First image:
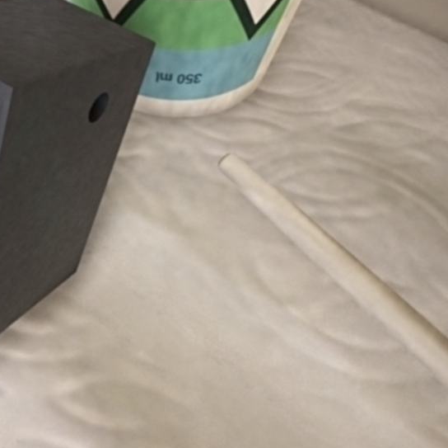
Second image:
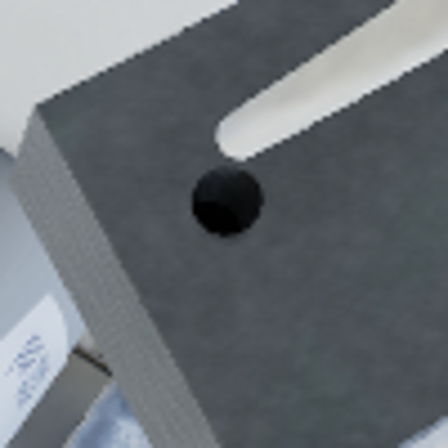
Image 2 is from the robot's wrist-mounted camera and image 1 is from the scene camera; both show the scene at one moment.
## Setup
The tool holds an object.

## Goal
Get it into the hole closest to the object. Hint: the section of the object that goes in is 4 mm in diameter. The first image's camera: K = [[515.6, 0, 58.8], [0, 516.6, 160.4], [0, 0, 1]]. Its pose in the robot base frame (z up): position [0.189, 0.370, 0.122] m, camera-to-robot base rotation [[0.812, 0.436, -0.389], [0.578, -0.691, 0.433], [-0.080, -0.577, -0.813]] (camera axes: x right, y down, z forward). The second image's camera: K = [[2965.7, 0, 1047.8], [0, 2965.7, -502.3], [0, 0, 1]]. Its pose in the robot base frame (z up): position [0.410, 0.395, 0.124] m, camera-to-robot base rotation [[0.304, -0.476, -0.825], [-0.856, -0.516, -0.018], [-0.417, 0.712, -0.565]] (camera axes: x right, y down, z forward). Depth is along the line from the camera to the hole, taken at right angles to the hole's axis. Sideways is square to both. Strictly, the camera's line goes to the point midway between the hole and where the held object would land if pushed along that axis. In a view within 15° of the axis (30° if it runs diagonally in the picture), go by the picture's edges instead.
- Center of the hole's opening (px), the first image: (98,107)
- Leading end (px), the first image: (223,158)
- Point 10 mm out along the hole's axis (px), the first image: (147,134)
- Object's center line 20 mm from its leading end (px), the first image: (331,257)
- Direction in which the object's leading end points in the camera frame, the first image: [-0.62, -0.68, 0.40]
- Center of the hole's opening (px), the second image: (227,201)
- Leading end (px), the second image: (236,138)
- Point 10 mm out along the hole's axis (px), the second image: (244,171)
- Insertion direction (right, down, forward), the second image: [-0.37, 0.44, 0.82]
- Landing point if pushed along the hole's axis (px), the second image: (197,208)
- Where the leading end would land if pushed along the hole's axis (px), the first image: (104,94)
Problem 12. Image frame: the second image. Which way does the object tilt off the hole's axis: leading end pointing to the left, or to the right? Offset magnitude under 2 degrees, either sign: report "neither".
Left
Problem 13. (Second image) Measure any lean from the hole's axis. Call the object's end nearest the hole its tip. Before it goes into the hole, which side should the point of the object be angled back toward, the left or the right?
It should be angled back toward the right.
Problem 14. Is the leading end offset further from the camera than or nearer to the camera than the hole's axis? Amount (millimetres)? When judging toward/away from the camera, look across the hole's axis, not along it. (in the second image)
1.7 mm nearer
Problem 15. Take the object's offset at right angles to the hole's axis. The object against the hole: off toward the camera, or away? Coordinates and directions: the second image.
toward the camera
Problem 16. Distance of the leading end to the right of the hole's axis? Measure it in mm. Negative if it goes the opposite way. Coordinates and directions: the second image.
-1.9
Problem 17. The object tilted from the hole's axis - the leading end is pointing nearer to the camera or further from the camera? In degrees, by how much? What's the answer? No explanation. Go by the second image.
6 degrees nearer
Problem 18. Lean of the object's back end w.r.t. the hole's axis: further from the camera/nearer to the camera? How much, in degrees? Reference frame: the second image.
6 degrees further
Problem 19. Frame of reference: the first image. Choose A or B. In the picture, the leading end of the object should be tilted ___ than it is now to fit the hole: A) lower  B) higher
A
